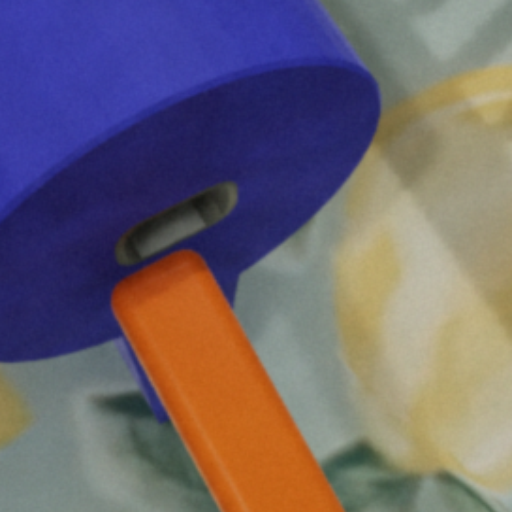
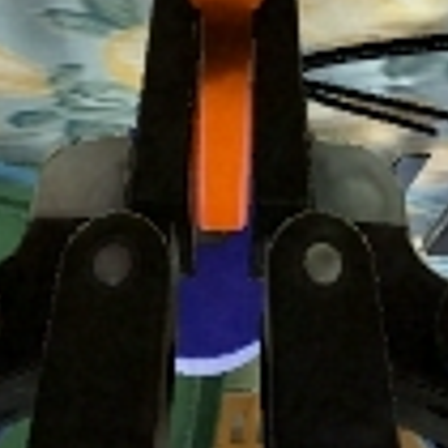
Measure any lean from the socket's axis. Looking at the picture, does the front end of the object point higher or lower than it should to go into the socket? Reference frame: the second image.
lower

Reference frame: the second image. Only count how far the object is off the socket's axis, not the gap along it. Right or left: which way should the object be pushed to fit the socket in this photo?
It should be pushed to the left.

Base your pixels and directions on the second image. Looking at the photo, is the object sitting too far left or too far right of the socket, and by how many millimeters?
Too far right, 5.2 mm
